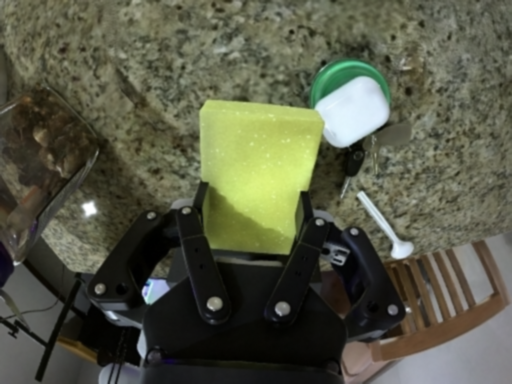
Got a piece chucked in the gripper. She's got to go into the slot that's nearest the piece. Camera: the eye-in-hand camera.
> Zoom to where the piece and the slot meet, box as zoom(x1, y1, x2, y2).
zoom(120, 40, 430, 350)
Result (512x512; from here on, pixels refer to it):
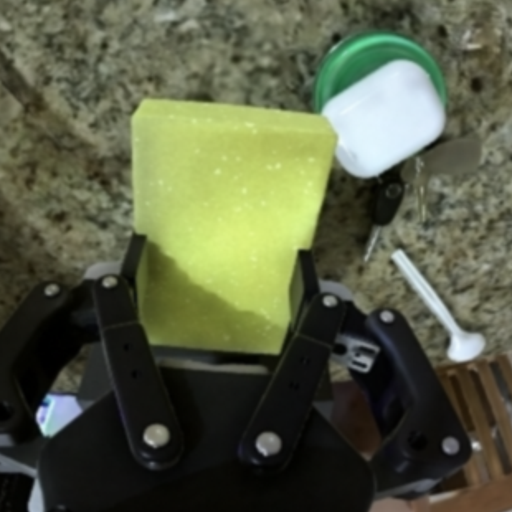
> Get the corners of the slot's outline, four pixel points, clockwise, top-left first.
[140, 356], [259, 355], [259, 390], [132, 389]
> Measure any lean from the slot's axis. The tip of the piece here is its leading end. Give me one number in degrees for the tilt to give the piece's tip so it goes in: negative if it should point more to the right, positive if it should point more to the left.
-9°
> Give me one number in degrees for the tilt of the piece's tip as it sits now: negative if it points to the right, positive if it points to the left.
+9°
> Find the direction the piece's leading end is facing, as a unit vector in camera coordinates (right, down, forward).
[-0.09, 0.78, 0.62]
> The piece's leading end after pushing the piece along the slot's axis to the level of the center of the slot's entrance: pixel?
[219, 377]
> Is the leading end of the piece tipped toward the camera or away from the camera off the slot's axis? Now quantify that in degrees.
3° away
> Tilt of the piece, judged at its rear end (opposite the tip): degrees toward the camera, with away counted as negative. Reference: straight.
3°
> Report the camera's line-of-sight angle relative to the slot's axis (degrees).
37
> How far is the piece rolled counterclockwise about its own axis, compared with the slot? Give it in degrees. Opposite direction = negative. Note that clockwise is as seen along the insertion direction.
1
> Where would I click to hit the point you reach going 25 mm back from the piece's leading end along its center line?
[216, 301]
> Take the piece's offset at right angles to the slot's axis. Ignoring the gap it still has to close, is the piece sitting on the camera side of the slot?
Yes
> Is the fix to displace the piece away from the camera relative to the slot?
Yes
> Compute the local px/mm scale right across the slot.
1.7
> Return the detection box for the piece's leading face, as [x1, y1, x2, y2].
[142, 314, 280, 356]
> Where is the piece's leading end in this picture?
[212, 335]
